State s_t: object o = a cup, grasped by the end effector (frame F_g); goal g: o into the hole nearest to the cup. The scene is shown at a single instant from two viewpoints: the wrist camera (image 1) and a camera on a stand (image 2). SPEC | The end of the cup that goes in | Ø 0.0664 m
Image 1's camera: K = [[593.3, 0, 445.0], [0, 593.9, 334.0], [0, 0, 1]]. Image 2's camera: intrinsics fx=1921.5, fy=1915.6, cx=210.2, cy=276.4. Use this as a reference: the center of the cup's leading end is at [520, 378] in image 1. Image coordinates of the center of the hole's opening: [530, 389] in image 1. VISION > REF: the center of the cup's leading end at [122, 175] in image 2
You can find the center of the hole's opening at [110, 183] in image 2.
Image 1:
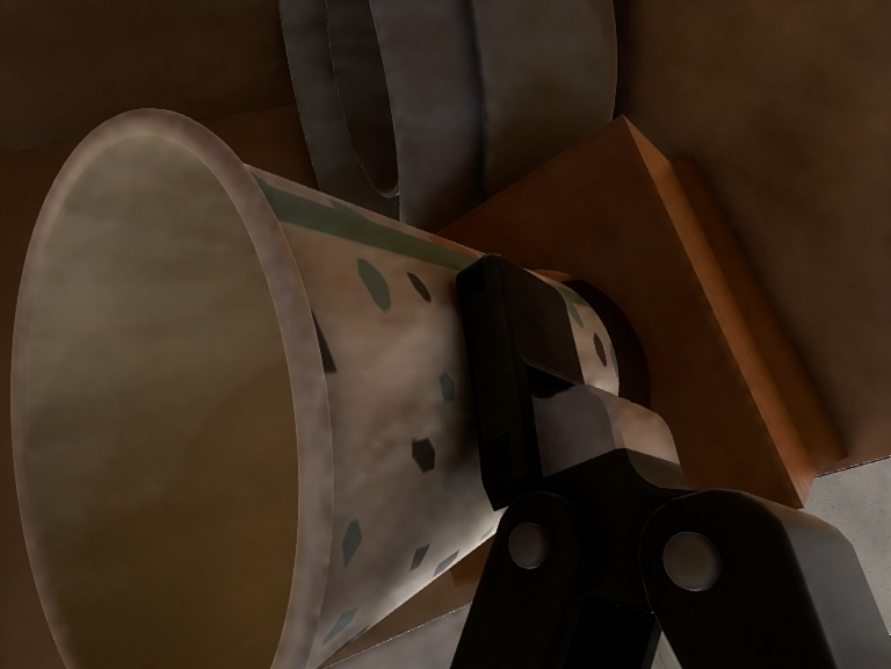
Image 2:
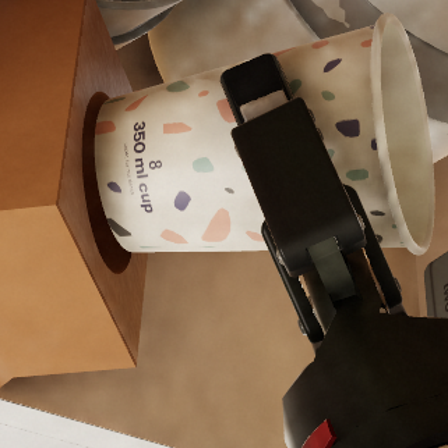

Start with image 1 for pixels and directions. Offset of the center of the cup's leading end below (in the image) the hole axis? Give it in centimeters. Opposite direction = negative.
-0.35

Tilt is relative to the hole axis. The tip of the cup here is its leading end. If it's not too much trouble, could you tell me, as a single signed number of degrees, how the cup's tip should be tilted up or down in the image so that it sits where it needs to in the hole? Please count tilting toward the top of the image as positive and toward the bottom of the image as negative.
-2°

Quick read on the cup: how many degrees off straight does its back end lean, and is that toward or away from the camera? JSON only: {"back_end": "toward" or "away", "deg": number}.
{"back_end": "away", "deg": 4}

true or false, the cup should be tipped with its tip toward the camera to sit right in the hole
false
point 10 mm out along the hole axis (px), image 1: [514, 391]
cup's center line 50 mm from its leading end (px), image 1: [404, 394]
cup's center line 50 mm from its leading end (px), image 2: [248, 157]
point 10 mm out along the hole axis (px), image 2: [135, 180]
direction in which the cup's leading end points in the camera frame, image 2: [-0.95, 0.12, 0.29]
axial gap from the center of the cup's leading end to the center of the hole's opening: 0.46 cm
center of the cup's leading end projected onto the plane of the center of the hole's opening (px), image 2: [111, 176]
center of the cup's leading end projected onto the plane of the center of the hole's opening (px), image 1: [527, 377]
